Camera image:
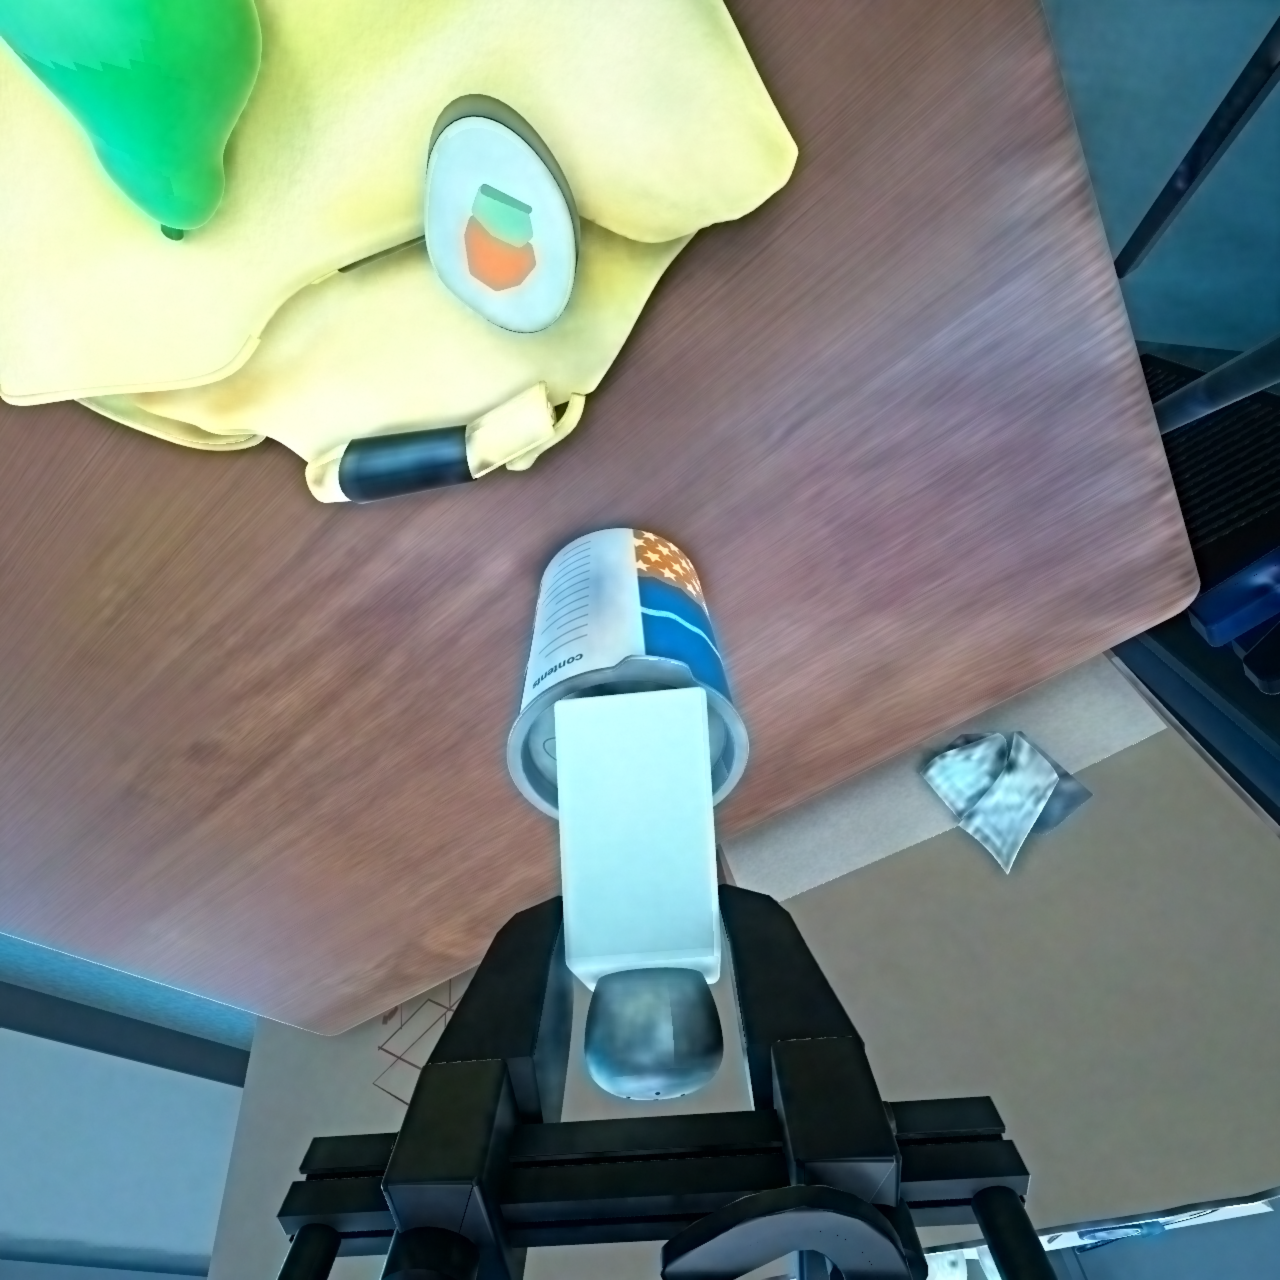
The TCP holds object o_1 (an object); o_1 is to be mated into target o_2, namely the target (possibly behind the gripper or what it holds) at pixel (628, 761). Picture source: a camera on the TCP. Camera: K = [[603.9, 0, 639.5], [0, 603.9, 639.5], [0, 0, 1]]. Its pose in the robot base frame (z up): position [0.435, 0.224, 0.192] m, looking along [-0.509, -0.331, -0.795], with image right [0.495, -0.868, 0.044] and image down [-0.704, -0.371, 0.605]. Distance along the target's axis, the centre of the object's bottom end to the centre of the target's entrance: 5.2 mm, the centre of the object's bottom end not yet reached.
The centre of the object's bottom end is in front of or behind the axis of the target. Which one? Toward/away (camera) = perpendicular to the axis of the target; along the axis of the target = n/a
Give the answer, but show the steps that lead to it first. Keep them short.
Leading end at (636,730), target at (628,761)
Gap along the axis ≈ 5.2 mm
Pushed straight in, it lands at (635,716)
Its miss has a component of 45.3 px toward the viewer
Scale that way ≈ 2.6 px/mm
Offset = 45.3 / 2.6 = 17.4 mm
=> in front

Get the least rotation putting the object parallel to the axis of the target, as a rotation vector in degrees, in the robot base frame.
[-7, 12, 0]

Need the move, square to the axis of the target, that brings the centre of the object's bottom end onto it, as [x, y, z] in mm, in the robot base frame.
[-16.2, -6.9, 0.0]

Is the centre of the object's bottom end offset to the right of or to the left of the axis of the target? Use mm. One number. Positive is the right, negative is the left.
2.5

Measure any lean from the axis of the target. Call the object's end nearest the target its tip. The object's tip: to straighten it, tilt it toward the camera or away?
Away, by 14°.

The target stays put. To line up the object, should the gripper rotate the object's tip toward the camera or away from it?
Rotate the tip 14° away from the camera.

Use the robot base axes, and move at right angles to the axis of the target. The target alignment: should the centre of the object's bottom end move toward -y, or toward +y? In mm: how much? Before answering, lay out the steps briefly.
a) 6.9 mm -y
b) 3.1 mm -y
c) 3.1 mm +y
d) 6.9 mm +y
Move to the right ≈ -2.5 mm, along [0.52, -0.86, 0.00]
Move away from the viewer ≈ 17.4 mm, along [-0.86, -0.52, 0.00]
y: -2.5 × -0.86 + 17.4 × -0.52 = -6.9 mm
=> a
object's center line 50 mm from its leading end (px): (648,949)
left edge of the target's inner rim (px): (522,767)
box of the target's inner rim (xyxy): [521, 681, 734, 826]
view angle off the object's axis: 60 degrees
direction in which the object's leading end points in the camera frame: [-0.05, -0.78, 0.62]
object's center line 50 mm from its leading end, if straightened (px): (647,925)
